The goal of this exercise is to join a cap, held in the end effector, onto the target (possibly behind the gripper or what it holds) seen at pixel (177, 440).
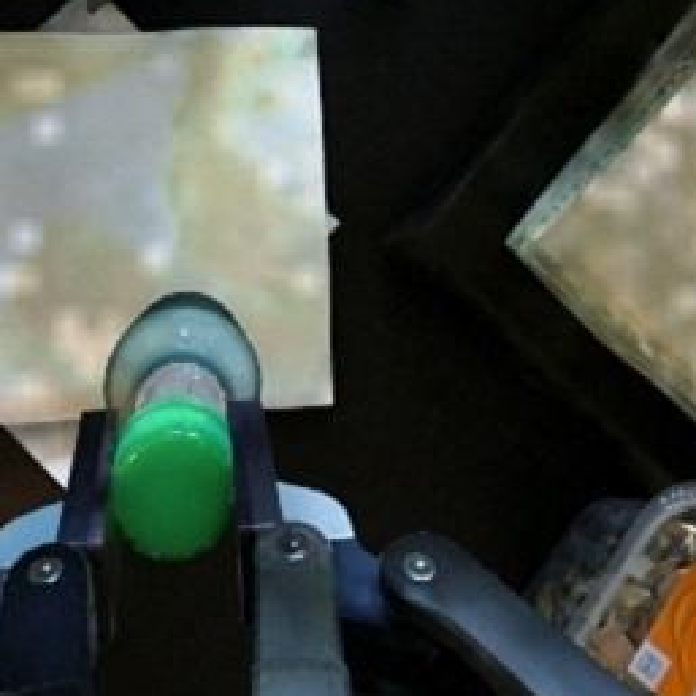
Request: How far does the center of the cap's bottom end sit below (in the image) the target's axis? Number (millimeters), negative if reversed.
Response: 2

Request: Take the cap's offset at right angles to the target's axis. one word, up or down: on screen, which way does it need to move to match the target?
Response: up

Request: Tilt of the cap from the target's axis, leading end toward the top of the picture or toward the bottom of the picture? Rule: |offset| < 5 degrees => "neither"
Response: Up

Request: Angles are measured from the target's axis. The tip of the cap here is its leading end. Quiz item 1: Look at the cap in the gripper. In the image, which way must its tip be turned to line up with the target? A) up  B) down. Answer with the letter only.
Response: B

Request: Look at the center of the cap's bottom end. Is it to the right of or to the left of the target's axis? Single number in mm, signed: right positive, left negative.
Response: 0

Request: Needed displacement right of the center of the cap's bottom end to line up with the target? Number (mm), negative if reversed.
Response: 0
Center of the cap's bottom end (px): [177, 454]
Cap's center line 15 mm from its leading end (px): [174, 486]
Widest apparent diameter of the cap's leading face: 122 px
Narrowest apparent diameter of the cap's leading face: 117 px
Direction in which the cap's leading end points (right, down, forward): [-0.08, -0.03, 1.00]
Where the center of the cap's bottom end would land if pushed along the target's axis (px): [177, 451]
